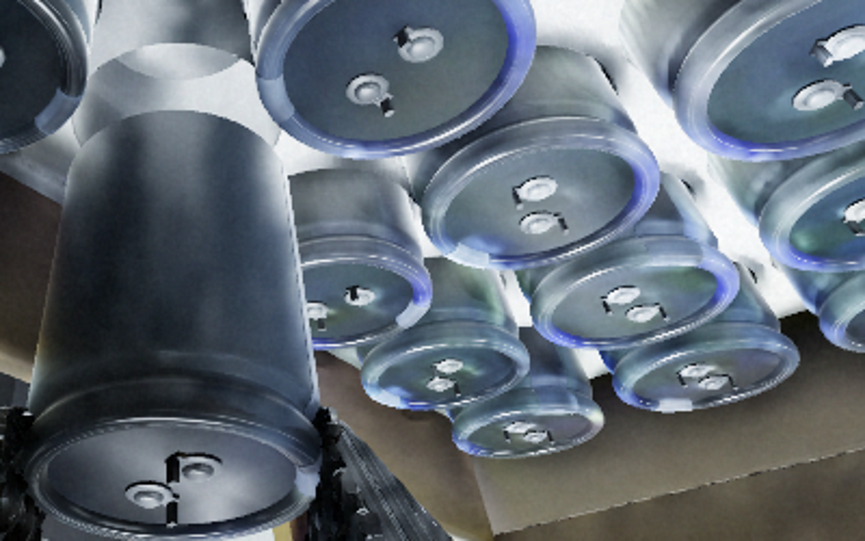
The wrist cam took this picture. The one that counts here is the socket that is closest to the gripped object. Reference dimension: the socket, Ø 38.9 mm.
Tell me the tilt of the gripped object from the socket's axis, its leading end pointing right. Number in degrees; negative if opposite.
0.2
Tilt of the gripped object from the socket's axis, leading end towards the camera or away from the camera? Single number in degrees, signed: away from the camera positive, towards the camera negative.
4.2
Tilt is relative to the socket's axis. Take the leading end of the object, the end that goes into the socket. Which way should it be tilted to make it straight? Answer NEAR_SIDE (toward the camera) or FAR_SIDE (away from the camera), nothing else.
NEAR_SIDE
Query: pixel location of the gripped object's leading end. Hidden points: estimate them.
(177, 187)
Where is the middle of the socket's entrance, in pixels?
(177, 124)
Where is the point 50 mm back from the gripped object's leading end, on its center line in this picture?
(173, 490)
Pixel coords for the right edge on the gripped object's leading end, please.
(286, 189)
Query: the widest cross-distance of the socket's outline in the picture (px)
208 px
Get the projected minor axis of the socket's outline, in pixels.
144 px
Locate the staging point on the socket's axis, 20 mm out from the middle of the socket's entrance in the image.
(176, 210)
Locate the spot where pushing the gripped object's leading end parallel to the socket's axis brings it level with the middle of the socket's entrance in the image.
(178, 126)
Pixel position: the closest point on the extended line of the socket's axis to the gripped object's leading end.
(176, 186)
